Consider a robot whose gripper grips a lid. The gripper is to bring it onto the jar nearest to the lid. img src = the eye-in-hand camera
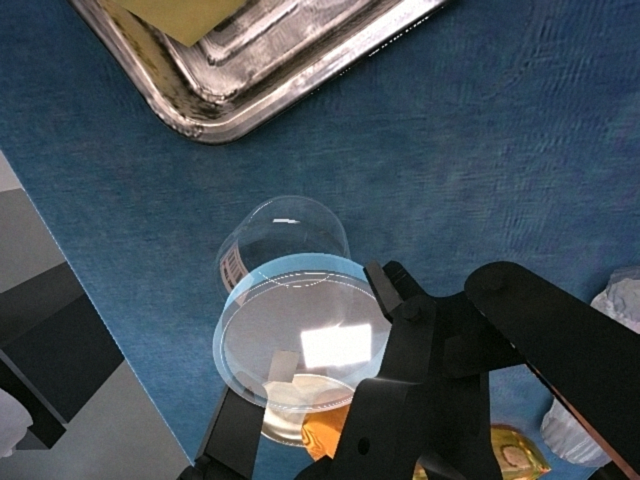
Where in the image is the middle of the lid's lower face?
[309, 328]

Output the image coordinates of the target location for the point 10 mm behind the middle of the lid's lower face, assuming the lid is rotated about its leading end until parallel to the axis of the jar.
[308, 345]

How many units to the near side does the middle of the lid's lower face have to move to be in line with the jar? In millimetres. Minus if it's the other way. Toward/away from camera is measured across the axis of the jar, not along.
2.8

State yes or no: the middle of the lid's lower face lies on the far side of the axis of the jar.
yes

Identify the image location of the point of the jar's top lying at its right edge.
[348, 310]

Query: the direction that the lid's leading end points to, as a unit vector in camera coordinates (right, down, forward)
[-0.08, -0.39, 0.92]

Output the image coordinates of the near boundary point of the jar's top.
[288, 236]

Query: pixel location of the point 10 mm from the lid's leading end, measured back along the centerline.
[310, 344]

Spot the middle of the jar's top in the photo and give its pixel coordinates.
[280, 299]

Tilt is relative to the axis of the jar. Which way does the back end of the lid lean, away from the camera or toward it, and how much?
Toward the camera, 3 degrees.

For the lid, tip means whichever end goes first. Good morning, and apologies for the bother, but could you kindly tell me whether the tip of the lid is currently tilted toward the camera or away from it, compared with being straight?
Away

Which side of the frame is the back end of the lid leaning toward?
Right

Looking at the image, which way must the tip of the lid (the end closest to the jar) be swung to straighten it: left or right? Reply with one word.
right

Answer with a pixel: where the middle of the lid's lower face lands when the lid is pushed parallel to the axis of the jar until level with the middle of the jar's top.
[311, 308]

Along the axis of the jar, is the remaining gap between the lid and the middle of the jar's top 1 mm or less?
no
